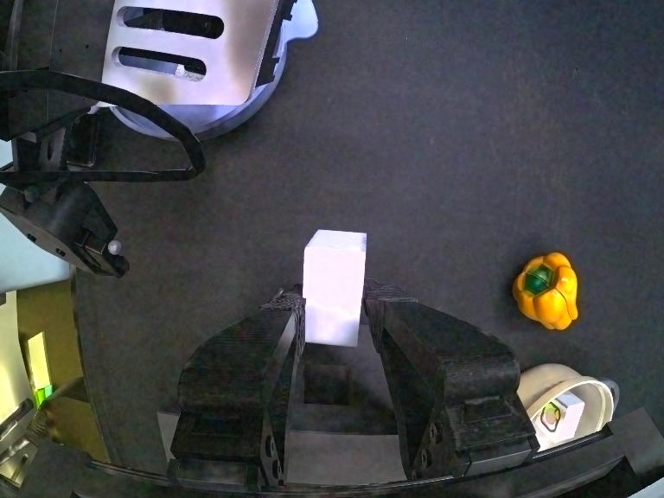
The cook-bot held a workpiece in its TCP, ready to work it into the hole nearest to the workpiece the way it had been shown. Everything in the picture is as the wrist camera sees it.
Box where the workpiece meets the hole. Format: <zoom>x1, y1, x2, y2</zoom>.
<zoom>210, 190, 460, 440</zoom>
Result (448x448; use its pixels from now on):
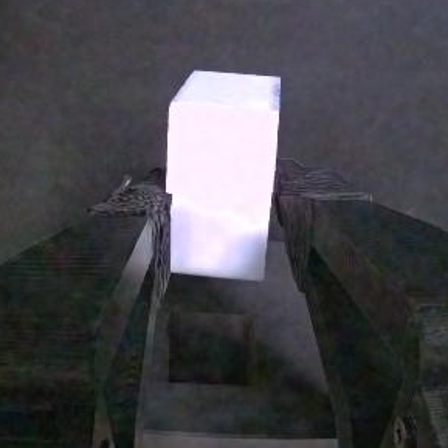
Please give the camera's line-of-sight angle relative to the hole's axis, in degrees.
61.1
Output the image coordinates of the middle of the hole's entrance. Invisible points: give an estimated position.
[209, 345]
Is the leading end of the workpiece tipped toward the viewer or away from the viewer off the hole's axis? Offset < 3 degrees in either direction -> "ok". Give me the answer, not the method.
away
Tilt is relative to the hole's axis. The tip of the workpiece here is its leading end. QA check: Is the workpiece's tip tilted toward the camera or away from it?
The tip is tilted 7.9° away from the camera.
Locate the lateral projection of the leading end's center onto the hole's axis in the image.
[214, 245]
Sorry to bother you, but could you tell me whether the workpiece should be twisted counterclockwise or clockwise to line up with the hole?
Counterclockwise
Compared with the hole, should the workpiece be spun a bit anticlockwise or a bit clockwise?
anticlockwise
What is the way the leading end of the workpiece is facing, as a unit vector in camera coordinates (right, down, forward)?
[-0.06, 0.97, 0.25]
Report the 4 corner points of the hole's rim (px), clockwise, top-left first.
[169, 311], [252, 315], [260, 386], [156, 381]
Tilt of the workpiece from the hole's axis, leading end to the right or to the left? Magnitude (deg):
0.5 degrees left
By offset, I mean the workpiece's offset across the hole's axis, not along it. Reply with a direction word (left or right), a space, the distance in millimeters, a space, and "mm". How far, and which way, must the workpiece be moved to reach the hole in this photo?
left 1.5 mm
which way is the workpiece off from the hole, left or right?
right
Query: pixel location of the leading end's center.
[221, 243]
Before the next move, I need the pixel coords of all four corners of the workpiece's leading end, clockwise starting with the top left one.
[188, 208], [267, 216], [262, 285], [163, 275]
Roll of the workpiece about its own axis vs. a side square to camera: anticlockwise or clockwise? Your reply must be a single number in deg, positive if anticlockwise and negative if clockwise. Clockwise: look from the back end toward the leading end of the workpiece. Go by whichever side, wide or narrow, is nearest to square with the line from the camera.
-3.9
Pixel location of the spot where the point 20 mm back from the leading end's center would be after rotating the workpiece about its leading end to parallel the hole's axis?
[225, 163]
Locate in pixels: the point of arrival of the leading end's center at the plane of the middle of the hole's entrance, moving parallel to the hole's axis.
[215, 341]
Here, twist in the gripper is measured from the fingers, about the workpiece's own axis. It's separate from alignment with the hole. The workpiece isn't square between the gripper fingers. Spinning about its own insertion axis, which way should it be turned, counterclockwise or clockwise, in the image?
counterclockwise
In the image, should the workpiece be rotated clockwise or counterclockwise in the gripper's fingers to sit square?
counterclockwise
